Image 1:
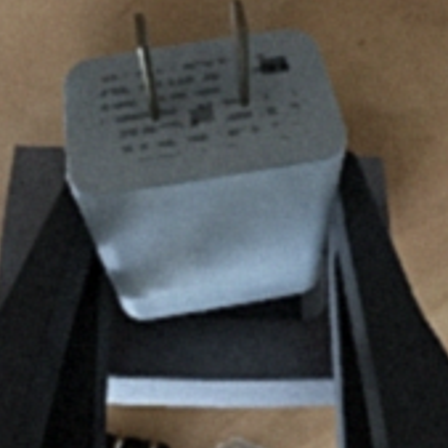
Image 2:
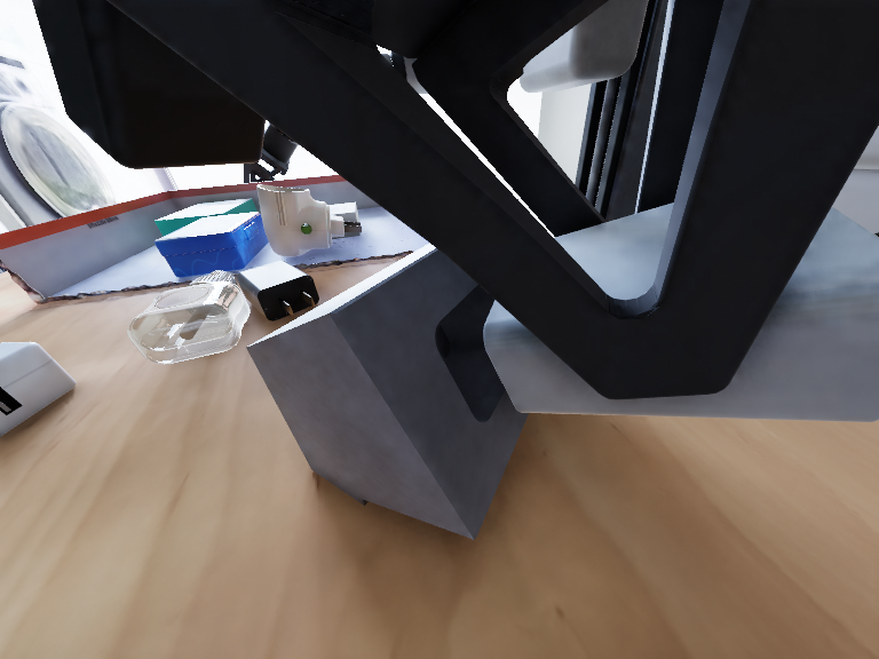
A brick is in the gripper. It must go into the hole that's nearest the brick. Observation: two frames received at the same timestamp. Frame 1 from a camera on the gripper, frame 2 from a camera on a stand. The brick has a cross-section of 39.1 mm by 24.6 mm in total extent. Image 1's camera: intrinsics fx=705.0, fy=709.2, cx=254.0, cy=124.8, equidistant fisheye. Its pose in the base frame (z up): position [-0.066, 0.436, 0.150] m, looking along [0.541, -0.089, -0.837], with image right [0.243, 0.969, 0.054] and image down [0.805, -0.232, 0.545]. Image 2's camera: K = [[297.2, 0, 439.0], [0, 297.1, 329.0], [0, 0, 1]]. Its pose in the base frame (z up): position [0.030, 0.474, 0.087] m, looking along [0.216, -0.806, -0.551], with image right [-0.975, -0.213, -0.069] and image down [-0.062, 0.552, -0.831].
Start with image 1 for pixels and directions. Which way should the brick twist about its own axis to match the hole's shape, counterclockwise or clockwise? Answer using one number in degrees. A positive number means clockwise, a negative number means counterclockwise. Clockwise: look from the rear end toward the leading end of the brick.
+10
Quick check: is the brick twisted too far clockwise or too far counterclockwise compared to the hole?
counterclockwise
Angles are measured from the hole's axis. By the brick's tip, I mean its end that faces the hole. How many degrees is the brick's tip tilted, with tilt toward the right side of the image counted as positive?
6°
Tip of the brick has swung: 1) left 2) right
2
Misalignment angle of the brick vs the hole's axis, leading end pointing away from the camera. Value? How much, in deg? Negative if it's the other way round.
-5
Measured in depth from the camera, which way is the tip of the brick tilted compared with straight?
Toward the camera
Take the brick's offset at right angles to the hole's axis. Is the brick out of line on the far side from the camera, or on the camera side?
On the camera side, 0.7 mm.
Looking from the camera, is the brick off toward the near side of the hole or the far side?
Near side
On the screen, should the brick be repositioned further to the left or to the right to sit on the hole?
It should be repositioned further to the right.
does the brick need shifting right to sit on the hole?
yes
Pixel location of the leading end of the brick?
(214, 251)
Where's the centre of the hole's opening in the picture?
(229, 259)
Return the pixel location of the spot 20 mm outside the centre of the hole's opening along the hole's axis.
(235, 222)
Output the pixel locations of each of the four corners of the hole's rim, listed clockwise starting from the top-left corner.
(136, 200), (321, 205), (328, 319), (130, 316)
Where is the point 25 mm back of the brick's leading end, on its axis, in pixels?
(207, 187)
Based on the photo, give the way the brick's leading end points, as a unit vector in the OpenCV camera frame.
[0.00, 0.58, 0.81]
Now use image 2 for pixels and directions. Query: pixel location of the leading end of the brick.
(518, 323)
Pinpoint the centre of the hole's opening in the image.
(494, 334)
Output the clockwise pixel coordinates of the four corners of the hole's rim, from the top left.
(428, 332), (503, 260), (534, 335), (482, 432)
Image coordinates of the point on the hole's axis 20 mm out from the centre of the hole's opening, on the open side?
(577, 319)
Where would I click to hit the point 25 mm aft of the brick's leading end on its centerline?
(639, 305)
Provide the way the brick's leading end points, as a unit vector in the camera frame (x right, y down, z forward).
[-0.82, 0.13, 0.56]
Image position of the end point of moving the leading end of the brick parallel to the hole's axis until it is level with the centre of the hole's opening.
(498, 326)
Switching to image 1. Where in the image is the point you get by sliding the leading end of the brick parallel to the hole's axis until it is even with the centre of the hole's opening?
(213, 260)
